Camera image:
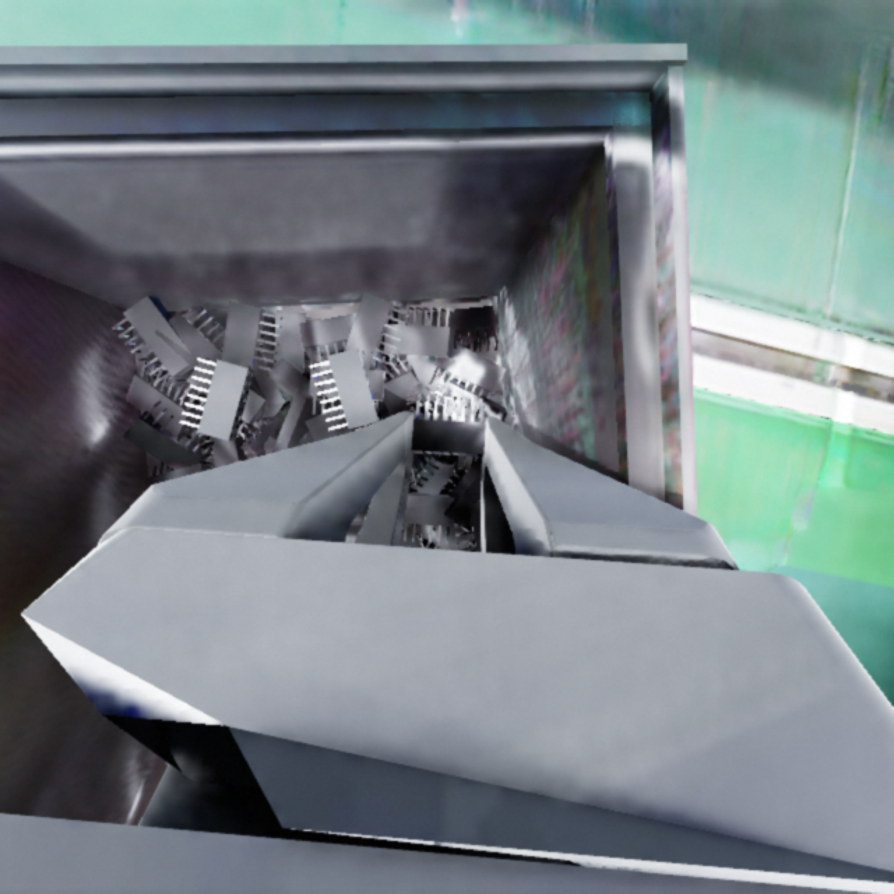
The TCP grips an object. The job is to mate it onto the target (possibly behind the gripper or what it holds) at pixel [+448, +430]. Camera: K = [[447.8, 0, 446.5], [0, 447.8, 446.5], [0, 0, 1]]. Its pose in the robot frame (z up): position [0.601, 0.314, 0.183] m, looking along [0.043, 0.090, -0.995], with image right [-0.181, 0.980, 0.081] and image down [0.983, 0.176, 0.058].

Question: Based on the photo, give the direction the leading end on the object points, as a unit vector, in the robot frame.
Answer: [0.17, 0.26, -0.95]
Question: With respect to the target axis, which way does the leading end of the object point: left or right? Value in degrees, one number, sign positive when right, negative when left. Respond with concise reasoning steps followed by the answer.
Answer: Leading end at (450, 430)
10 mm back along its center line: (444, 422)
If it were straight, that would be at (453, 430)
The difference has a component of 8.9 px left
At about 3.89 px/mm, that's 8.9 / 3.89 = 2.3 mm
Its back end leans asin(2.3 / 10) = 13° that way, so its leading end points right
So: 13
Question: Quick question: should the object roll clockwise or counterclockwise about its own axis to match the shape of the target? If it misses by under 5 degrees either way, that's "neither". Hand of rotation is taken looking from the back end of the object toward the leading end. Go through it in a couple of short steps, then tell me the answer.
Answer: Across its leading end, its midline runs from (414, 428) to (487, 431)
Matched to the target, that would run from (414, 428) to (487, 432)
So it's rolled about 0°
So: neither
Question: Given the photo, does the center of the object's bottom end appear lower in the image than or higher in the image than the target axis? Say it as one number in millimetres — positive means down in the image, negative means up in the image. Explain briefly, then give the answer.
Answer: Leading end at (450, 430), target at (448, 430)
Gap along the axis ≈ 4.1 mm
Pushed straight on, it lands at (449, 429)
Its miss has a component of 0.5 px up in the image
Scale that way ≈ 3.49 px/mm
Offset = 0.5 / 3.49 = 0.1 mm
So: -0.1
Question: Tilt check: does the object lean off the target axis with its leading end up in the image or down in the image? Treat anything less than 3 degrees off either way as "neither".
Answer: down
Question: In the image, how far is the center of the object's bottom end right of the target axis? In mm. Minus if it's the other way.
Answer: 0.1
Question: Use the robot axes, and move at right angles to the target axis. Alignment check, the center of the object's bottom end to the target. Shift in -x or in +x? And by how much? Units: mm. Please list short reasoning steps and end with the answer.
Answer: Move right ≈ -0.1 mm, along [-0.18, 0.98, 0.00]
Move down in the image ≈ 0.1 mm, along [0.98, 0.18, 0.00]
x: -0.1 × -0.18 + 0.1 × 0.98 = 0.1 mm
So: +x, 0.1 mm
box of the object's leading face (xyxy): [412, 404, 487, 456]
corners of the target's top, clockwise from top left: (413, 412), (485, 417), (482, 448), (411, 442)
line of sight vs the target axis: 5 degrees
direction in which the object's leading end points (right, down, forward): [0.15, 0.16, 0.98]
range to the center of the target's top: 12.9 cm
